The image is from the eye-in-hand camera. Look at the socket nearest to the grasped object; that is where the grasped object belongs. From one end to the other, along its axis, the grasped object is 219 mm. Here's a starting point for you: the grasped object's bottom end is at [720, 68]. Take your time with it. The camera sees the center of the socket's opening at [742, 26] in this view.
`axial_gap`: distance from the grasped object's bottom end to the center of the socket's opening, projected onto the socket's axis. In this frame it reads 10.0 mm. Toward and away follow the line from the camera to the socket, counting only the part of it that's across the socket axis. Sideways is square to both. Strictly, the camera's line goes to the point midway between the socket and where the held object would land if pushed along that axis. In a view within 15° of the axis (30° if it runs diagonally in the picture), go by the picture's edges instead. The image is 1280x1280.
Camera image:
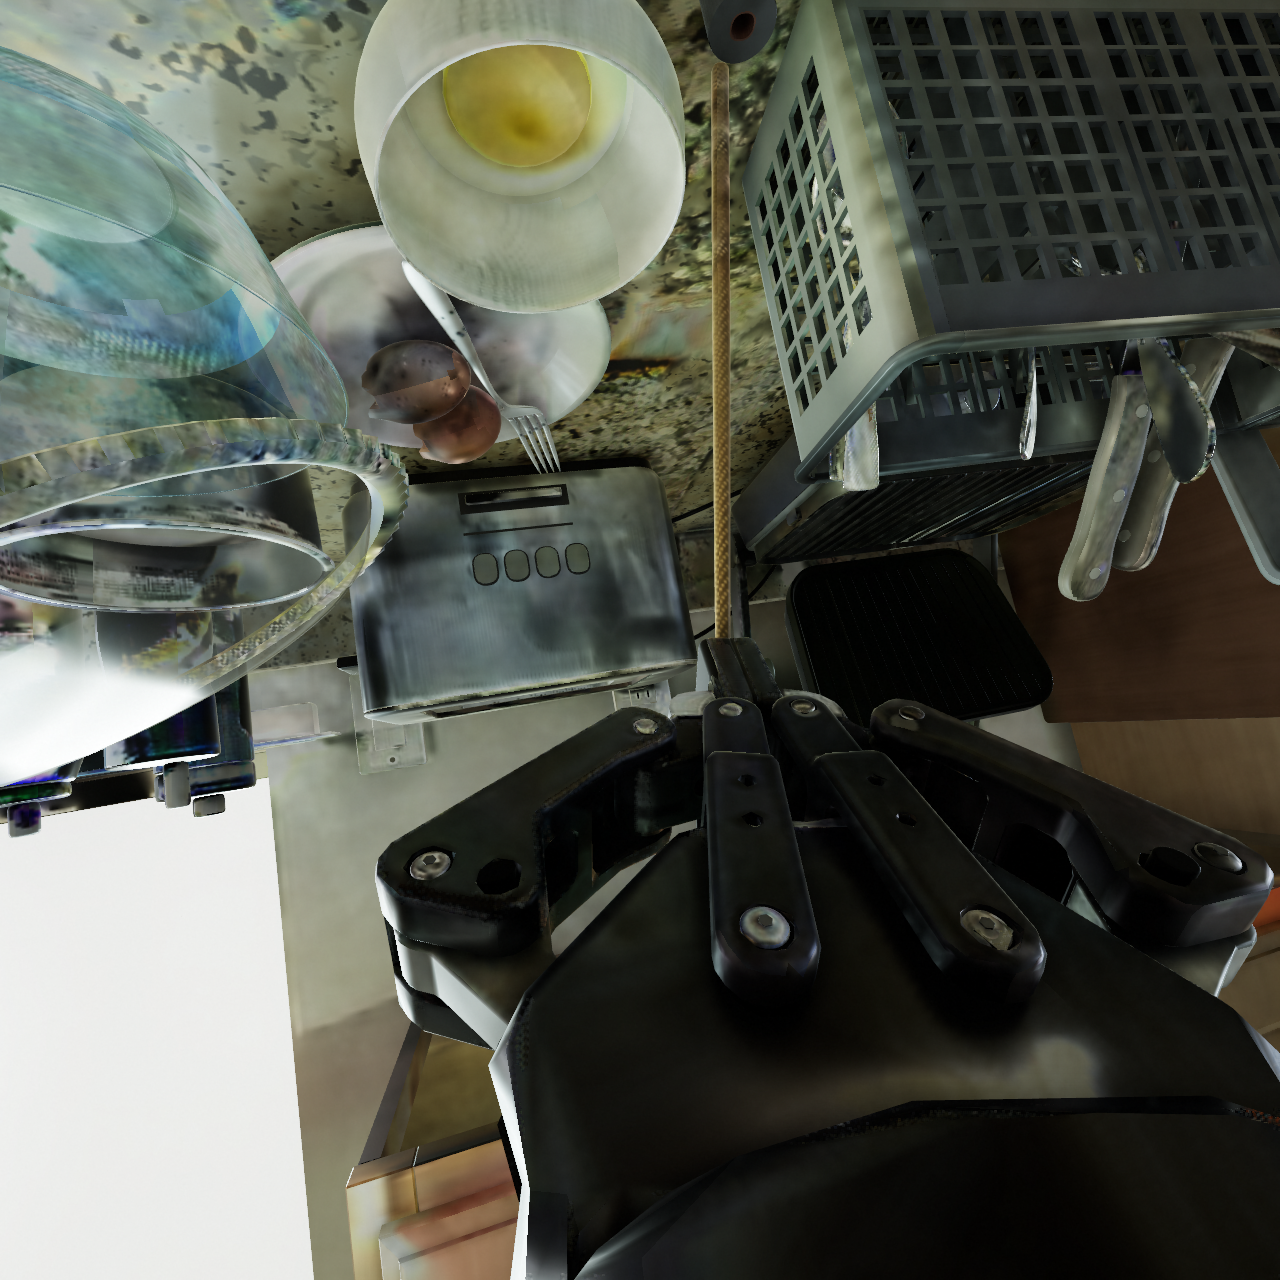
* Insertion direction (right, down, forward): [-0.18, -0.97, 0.14]
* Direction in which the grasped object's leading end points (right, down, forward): [0.00, -1.00, 0.07]
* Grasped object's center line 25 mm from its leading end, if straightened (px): [736, 139]
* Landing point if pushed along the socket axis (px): [713, 41]
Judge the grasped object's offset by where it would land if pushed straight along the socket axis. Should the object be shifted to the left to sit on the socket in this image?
No
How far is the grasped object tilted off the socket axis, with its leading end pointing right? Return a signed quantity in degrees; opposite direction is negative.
11
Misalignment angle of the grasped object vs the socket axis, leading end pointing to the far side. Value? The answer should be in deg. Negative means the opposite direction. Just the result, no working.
0
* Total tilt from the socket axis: 11°
